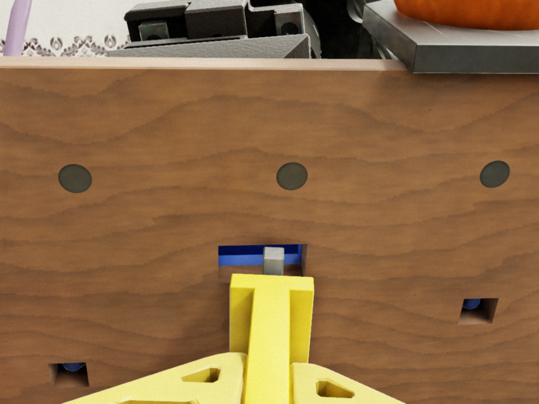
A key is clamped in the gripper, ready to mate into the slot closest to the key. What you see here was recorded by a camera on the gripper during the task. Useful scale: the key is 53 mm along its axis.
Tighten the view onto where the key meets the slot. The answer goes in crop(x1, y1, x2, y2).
crop(160, 134, 430, 404)
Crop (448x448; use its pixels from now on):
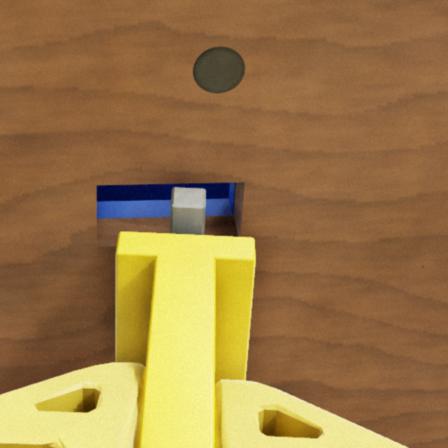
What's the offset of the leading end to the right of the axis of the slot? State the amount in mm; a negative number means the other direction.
1.5
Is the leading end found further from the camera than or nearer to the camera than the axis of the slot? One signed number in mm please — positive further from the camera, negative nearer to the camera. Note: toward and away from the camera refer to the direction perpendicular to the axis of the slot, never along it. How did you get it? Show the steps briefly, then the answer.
Leading end at [186, 241], slot at [169, 214]
Gap along the axis ≈ 3.6 mm
Pushed straight in, it lands at [184, 224]
Its miss has a component of 11.8 px further from the camera
Scale that way ≈ 6.57 px/mm
Offset = 11.8 / 6.57 = 1.8 mm
=> 1.8
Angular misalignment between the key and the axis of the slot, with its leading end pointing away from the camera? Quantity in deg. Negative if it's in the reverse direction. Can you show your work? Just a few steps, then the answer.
Leading end at [186, 241]
30 mm back along its center line: [177, 428]
If it were straight, that would be at [216, 430]
The difference has a component of 6.2 px nearer to the camera
At about 7.4 px/mm, that's 6.2 / 7.4 = 0.8 mm
Its rear end leans asin(0.8 / 30) = 2° that way, so its leading end points further from the camera
=> 2
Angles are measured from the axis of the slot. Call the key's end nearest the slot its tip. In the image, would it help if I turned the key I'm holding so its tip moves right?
No
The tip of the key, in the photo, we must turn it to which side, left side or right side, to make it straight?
left
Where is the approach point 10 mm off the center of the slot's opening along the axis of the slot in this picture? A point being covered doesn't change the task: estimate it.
[177, 265]
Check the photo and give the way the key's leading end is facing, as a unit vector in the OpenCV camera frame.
[0.03, -0.49, 0.87]
